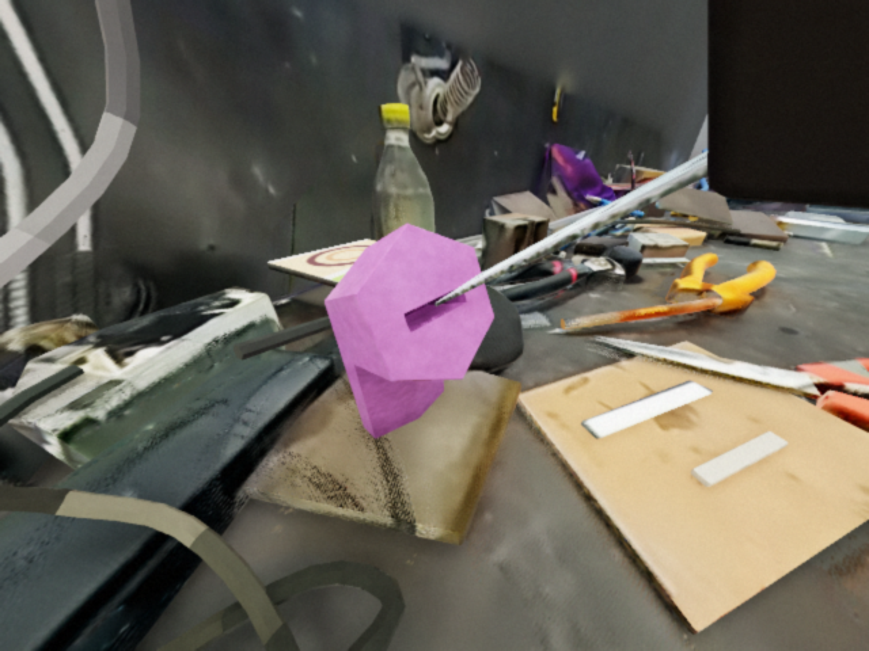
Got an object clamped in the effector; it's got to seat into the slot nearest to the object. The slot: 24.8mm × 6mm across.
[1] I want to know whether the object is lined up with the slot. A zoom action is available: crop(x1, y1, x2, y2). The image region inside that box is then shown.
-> crop(320, 30, 740, 450)
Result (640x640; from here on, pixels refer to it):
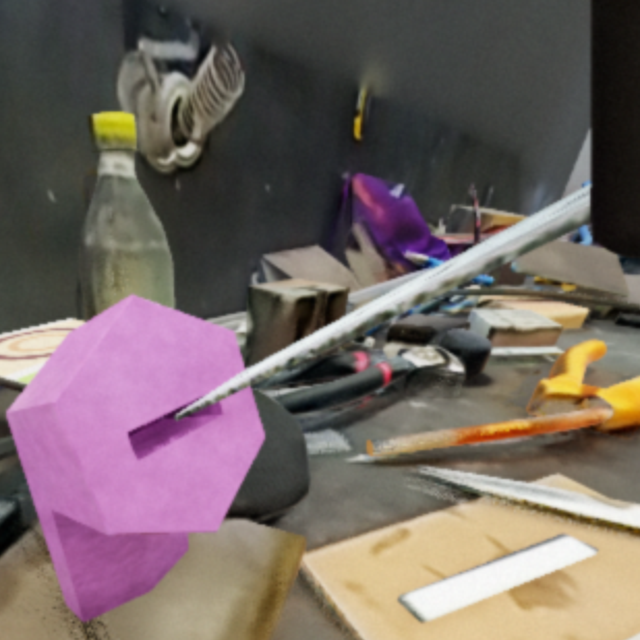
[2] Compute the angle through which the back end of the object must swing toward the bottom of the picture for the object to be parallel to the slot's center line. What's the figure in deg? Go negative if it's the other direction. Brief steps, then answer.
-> Leading end at (210, 395)
50 mm back along its center line: (569, 210)
If it were straight, that would be at (597, 342)
The difference has a component of 133.0 px toward the top of the picture
At about 12.58 px/mm, that's 133.0 / 12.58 = 10.6 mm
Its back end leans asin(10.6 / 50) = 12° that way, so its leading end points toward the bottom of the picture
Final answer: 12
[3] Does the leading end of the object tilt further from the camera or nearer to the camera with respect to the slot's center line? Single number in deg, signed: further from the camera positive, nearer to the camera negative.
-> 3
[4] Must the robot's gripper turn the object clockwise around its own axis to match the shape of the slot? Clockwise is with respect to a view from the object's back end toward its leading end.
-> Yes
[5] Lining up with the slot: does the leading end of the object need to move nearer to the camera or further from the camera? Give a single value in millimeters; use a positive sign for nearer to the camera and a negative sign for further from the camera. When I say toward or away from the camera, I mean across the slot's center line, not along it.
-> -0.2
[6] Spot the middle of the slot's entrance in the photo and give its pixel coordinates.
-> (179, 422)
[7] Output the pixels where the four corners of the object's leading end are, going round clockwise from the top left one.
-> (173, 416), (240, 372), (242, 377), (176, 421)
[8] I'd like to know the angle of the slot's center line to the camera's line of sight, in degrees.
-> 36 degrees
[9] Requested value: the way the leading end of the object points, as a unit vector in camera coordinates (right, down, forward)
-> [-0.50, 0.18, 0.85]
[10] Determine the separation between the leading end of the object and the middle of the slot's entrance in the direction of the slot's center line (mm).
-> 10.9 mm
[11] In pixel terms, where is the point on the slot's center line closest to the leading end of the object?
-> (213, 421)
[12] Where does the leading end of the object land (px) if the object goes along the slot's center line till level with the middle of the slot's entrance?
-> (176, 400)
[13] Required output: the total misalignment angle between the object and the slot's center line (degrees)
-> 13 degrees
